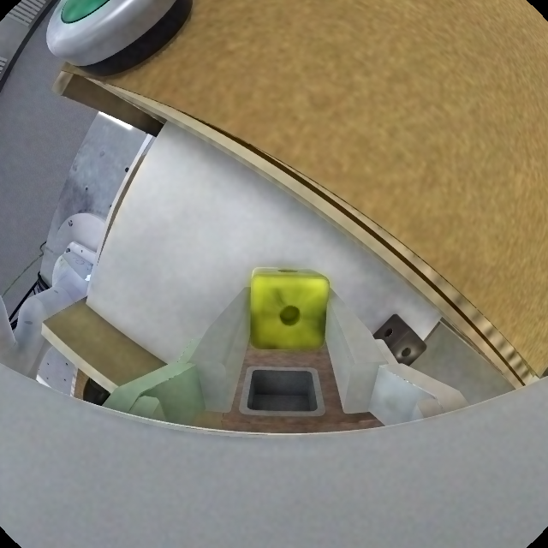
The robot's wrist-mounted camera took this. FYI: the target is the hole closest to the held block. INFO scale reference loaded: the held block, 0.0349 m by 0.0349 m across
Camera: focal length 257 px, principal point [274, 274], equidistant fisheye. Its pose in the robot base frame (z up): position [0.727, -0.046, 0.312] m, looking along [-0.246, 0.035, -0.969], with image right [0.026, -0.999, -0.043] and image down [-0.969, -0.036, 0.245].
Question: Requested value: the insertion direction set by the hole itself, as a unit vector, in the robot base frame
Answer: [-1.00, 0.00, 0.00]
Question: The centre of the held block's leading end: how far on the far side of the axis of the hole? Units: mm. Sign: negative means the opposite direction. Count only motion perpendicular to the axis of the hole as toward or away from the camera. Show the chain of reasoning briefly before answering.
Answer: Leading end at [284, 338], hole at [282, 388]
Gap along the axis ≈ 31.9 mm
Pushed straight in, it lands at [282, 385]
Its miss has a component of 3.3 px further from the camera
Scale that way ≈ 1.08 px/mm
Offset = 3.3 / 1.08 = 3.1 mm
=> 3.1
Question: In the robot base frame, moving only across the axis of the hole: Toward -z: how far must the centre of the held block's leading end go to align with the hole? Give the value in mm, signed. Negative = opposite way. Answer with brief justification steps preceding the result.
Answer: Move to the right ≈ 0.3 mm, along [0.00, -1.00, 0.02]
Move further from the camera ≈ -3.0 mm, along [0.00, -0.02, -1.00]
z: 0.3 × 0.02 + -3.0 × -1.0 = 3.0 mm
=> -3.0
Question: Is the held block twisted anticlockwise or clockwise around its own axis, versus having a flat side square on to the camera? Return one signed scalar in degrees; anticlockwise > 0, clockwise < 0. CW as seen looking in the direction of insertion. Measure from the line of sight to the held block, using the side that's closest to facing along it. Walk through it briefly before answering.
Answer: Across its leading end, its midline runs from [251, 337] to [316, 337]
Square to the camera, that would run from [252, 336] to [316, 339]
So it's rolled about 7° anticlockwise
=> 7
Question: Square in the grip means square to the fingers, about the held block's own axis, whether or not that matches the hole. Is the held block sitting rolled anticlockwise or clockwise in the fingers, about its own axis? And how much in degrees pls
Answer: Anticlockwise, 6°
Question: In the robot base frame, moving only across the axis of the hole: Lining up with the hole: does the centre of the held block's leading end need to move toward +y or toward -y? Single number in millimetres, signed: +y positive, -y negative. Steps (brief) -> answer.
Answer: Move to the right ≈ 0.3 mm, along [0.00, -1.00, 0.02]
Move further from the camera ≈ -3.0 mm, along [0.00, -0.02, -1.00]
y: 0.3 × -1.0 + -3.0 × -0.02 = -0.2 mm
=> -0.2
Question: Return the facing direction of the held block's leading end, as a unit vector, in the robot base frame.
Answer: [-0.99, 0.01, 0.11]
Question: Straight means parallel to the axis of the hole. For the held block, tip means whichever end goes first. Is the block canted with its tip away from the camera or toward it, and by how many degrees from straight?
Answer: Tip toward the camera, 6°
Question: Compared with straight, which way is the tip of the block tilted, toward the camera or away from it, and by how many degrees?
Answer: Toward the camera, 6°
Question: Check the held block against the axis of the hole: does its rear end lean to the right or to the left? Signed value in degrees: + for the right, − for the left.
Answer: 0
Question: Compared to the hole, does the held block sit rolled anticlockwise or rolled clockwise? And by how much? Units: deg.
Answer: Anticlockwise, 5°
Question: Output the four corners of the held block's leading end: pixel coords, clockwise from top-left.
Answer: [252, 326], [310, 327], [323, 351], [251, 351]
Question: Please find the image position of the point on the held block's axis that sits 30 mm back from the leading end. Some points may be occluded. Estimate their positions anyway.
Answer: [287, 281]
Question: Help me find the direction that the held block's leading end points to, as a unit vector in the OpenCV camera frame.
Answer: [-0.04, 0.99, 0.14]
